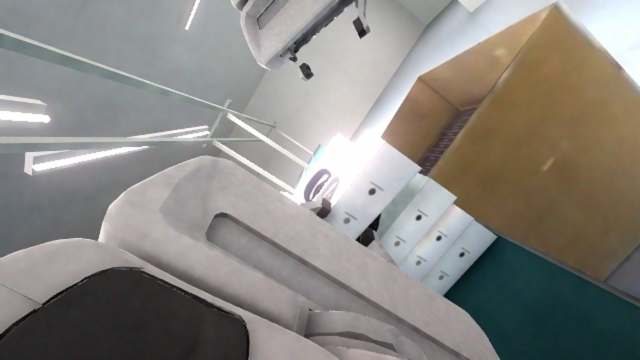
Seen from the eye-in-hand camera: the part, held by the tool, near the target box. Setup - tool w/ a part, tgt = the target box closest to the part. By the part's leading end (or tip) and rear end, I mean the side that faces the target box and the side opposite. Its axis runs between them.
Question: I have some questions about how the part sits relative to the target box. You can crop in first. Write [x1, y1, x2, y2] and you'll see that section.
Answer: [270, 30, 600, 360]
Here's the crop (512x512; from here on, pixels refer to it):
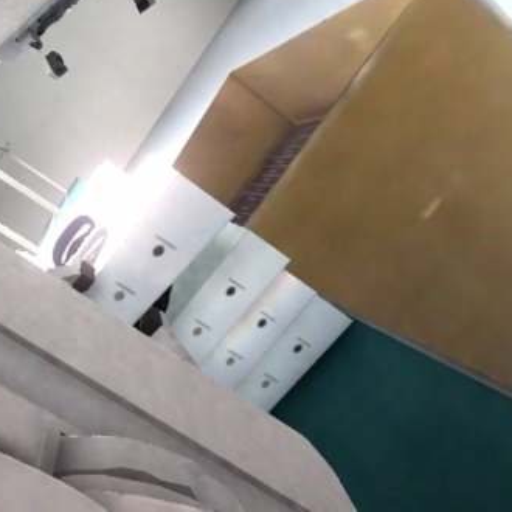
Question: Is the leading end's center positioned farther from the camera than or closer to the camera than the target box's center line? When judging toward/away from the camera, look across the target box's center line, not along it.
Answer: closer
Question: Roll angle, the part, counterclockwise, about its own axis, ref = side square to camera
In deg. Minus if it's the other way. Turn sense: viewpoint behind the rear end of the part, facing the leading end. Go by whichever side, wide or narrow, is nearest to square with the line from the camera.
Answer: -24.2
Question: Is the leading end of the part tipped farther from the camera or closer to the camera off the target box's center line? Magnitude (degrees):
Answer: farther, 0.2°
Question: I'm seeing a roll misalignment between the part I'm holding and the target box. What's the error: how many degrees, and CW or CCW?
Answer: 9.1° CW
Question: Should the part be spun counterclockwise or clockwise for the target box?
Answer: Counterclockwise
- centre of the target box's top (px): (145, 305)
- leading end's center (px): (123, 290)
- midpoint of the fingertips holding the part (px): (112, 291)
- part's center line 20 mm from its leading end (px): (99, 275)
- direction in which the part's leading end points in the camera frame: [0.83, 0.54, 0.15]
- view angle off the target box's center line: 63.9°
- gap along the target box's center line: 27.8 mm
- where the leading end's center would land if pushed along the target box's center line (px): (156, 311)
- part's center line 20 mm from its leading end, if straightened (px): (98, 275)
